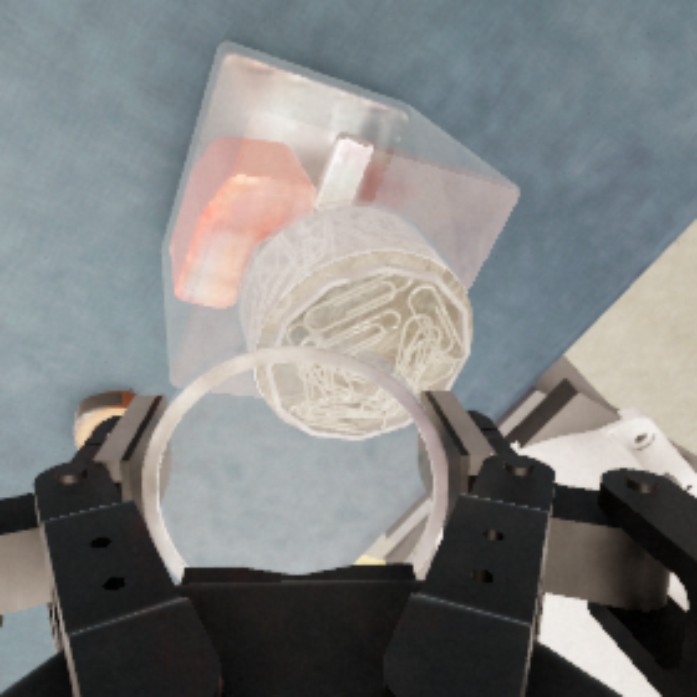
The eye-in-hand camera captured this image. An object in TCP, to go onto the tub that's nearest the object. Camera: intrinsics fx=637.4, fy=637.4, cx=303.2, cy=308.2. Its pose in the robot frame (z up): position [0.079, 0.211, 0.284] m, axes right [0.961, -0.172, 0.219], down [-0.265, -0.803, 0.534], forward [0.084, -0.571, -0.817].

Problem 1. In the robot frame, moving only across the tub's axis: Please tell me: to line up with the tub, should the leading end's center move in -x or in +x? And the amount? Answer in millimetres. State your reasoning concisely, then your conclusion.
Move right ≈ 25.6 mm, along [0.99, 0.13, 0.00]
Move away from the camera ≈ 3.7 mm, along [0.13, -0.99, 0.00]
x: 25.6 × 0.99 + 3.7 × 0.13 = 25.8 mm
So: +x, 25.8 mm
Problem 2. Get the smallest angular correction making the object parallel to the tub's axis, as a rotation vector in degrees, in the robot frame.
[22, 7, 0]
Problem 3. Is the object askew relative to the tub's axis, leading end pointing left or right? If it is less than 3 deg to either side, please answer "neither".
Right
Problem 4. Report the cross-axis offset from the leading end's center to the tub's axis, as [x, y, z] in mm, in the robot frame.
[25.8, -0.4, 0.0]
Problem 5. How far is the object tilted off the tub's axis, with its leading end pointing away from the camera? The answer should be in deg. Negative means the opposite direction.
+23
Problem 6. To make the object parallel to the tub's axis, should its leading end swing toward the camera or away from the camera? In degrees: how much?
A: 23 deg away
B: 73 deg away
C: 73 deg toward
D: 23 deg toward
D
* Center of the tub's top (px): [371, 361]
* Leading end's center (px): [295, 467]
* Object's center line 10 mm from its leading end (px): [296, 490]
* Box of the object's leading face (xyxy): [154, 331, 435, 589]
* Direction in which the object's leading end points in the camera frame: [-0.02, -0.22, 0.98]
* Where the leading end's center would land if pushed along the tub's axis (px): [273, 388]
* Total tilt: 23 deg
